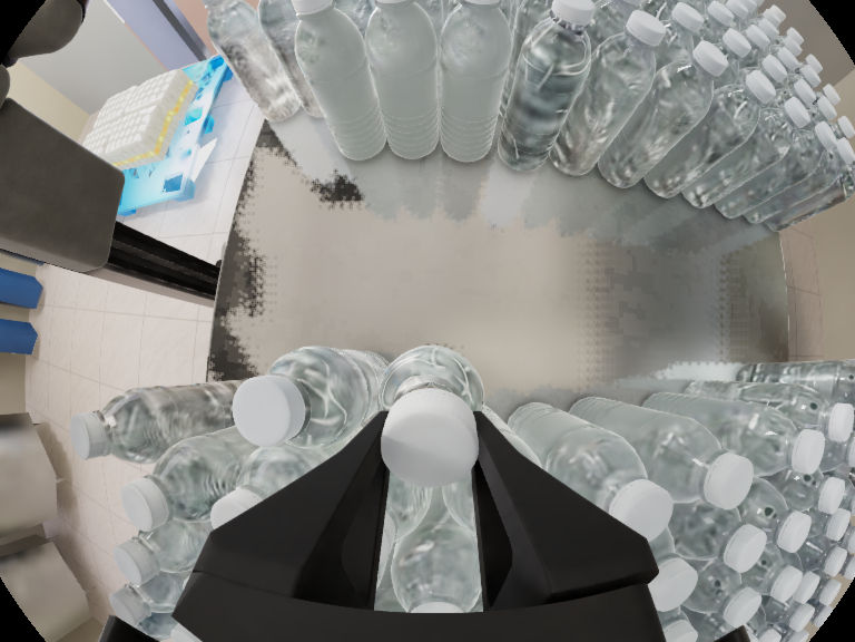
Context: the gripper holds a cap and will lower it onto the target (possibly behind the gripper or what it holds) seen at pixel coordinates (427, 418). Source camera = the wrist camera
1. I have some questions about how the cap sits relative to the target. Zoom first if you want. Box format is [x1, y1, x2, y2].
[360, 370, 490, 500]
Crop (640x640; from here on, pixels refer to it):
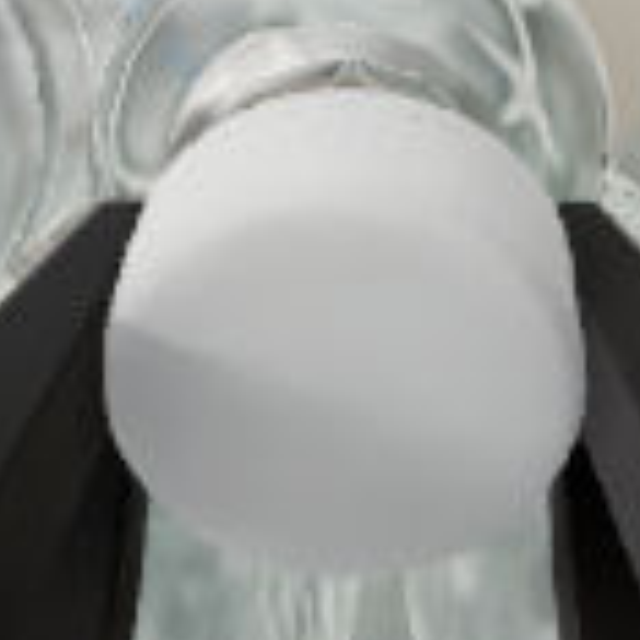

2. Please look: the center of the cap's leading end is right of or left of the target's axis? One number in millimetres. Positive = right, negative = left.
2

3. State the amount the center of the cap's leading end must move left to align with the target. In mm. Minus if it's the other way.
2

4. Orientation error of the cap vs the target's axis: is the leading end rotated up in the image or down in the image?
up

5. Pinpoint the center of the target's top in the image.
(331, 238)

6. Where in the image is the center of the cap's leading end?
(350, 282)

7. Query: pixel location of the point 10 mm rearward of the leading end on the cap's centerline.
(343, 367)

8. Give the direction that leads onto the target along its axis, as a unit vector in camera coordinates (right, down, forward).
[0.04, 0.11, 0.99]

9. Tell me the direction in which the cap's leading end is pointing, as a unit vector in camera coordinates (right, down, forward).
[0.05, -0.23, 0.97]

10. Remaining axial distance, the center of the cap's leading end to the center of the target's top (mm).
Unclear from nearly end-on: roughly 11 to 24 mm. A look from the side would help.

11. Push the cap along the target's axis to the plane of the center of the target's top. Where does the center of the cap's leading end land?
(356, 245)
